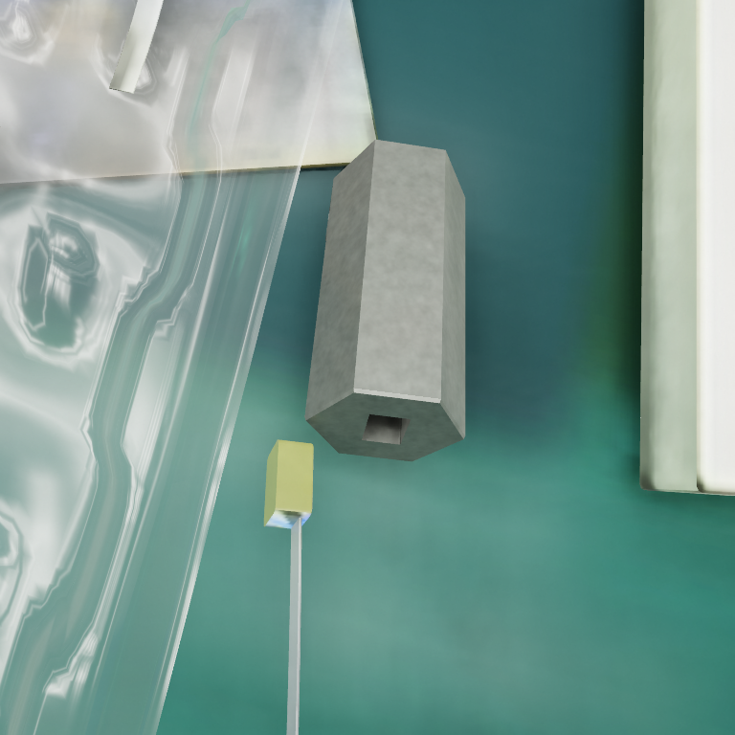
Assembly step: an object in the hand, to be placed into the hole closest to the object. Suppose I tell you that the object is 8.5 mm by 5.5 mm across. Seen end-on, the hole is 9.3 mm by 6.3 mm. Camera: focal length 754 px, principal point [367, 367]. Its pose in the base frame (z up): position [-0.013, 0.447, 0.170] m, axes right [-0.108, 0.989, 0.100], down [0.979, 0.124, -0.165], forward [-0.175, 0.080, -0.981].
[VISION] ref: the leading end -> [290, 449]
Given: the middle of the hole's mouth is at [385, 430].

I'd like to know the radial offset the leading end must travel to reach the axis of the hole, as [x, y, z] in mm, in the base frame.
[-1.5, 14.3, 4.0]
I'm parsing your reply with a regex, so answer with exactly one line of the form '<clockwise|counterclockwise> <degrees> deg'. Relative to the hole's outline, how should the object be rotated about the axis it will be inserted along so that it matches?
counterclockwise 11 deg
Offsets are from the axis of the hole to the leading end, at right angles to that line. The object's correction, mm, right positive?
14 mm
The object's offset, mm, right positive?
-14 mm
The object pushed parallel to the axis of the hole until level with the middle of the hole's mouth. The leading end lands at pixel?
[292, 430]
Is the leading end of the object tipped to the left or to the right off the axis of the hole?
Left
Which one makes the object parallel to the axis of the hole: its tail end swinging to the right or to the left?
Left
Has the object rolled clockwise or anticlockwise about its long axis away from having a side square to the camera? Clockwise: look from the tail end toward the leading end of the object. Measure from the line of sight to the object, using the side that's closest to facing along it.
Clockwise
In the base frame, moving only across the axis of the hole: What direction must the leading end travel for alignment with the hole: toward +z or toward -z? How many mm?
+z, 4 mm
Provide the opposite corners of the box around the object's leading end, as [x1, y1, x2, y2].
[267, 437, 314, 461]
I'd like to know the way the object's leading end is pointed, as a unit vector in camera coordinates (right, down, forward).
[-0.01, -0.87, 0.49]
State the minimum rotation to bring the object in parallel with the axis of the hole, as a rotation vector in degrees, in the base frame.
[2, -1, -4]
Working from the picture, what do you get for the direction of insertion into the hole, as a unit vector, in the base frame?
[-0.94, 0.00, -0.35]
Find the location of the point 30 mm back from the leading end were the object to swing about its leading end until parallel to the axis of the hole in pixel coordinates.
[264, 651]
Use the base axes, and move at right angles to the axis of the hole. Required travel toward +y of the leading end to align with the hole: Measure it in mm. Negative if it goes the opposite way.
14
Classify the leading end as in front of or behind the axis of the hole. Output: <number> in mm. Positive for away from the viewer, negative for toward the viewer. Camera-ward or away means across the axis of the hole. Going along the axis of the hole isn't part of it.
3
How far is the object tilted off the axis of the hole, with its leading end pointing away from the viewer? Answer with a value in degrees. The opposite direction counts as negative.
-1
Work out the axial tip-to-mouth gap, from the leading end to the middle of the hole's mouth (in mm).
3 mm
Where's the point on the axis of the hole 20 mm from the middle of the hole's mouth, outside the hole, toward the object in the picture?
[377, 556]
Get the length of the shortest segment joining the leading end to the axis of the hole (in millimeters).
15 mm
